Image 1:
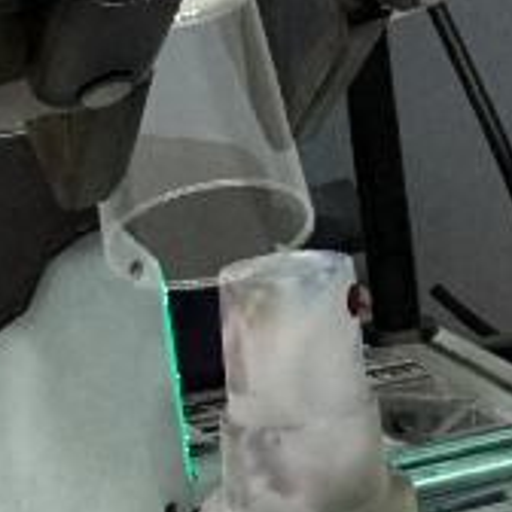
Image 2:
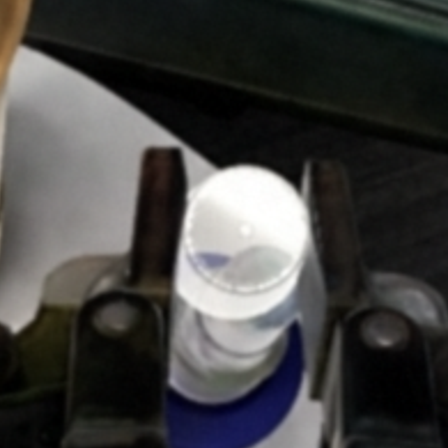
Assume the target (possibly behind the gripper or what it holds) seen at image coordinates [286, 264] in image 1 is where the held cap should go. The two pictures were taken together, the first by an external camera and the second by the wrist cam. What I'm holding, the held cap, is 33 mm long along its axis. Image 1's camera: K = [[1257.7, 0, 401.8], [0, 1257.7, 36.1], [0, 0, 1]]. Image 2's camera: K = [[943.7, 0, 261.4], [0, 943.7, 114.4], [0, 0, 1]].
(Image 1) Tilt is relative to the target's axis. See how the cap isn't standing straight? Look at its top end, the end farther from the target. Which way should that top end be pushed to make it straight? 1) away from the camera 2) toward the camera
1
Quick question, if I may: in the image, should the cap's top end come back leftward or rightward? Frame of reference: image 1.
It should come back 4° rightward.
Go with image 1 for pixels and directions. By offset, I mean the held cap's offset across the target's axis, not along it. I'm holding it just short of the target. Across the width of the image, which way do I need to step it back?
To the right.
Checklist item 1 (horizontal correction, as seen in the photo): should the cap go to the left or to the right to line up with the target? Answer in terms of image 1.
Right
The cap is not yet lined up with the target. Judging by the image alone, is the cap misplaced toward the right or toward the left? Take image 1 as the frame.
Toward the left
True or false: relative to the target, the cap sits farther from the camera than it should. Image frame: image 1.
True
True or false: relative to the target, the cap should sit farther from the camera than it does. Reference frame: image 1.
False
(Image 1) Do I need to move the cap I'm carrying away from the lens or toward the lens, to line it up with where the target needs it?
I need to move it toward the lens.
